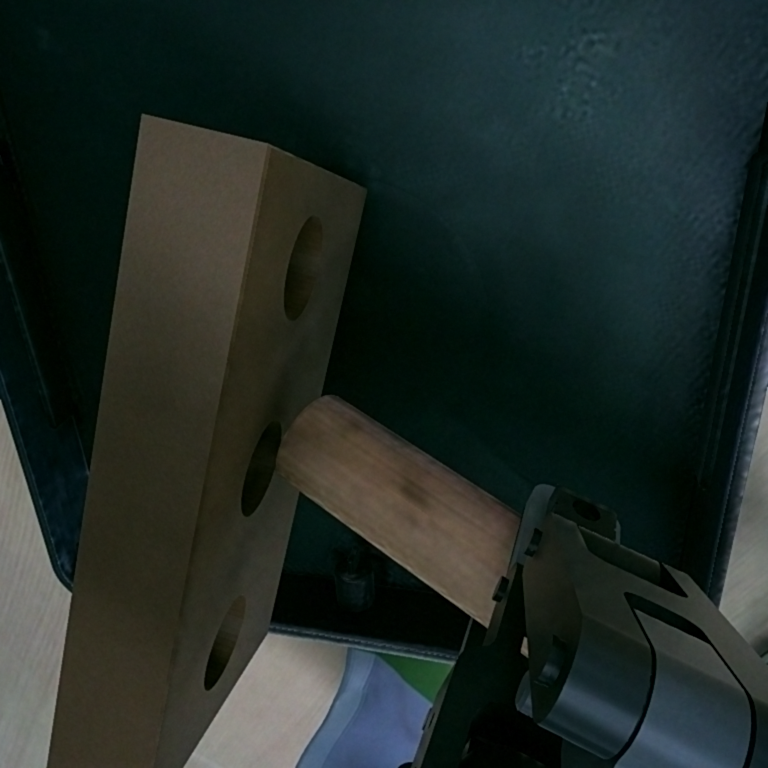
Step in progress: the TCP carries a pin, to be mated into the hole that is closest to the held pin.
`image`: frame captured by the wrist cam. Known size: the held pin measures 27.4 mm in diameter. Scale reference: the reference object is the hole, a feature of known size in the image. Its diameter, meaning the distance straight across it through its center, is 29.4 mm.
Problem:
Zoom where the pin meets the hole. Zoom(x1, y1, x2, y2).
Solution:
zoom(150, 220, 510, 580)
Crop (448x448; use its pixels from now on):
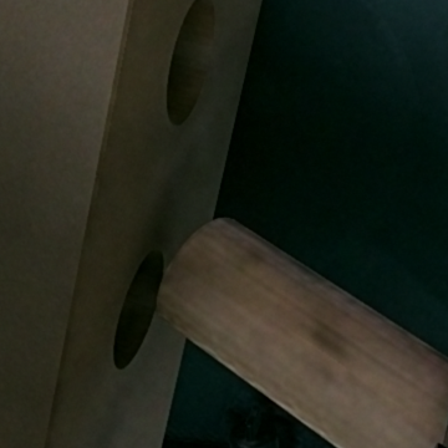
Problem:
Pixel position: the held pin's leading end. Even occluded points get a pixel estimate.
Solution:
(196, 267)
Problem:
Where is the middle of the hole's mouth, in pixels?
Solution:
(139, 308)
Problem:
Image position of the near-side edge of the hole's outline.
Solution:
(122, 305)
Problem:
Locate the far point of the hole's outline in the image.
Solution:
(155, 311)
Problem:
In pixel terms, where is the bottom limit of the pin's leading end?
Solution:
(163, 319)
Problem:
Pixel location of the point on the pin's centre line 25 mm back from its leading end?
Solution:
(283, 327)
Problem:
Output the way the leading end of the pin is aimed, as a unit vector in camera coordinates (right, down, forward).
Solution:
[-0.79, -0.49, 0.36]
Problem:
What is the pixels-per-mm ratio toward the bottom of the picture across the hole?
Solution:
4.3
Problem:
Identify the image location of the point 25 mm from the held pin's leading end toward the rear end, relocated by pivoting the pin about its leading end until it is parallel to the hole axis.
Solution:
(301, 298)
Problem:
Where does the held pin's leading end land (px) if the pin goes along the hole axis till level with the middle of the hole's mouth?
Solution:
(148, 253)
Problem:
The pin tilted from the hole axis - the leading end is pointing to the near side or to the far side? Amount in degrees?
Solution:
13° to the far side
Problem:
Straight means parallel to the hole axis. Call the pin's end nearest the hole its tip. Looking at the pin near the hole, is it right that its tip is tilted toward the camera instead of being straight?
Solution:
No
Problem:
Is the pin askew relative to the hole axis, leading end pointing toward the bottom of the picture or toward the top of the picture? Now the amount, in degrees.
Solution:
17° up
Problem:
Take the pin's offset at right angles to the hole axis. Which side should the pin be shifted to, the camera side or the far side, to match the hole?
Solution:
The far side, 8 mm.
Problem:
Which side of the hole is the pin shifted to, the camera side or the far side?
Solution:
The camera side, 8 mm.
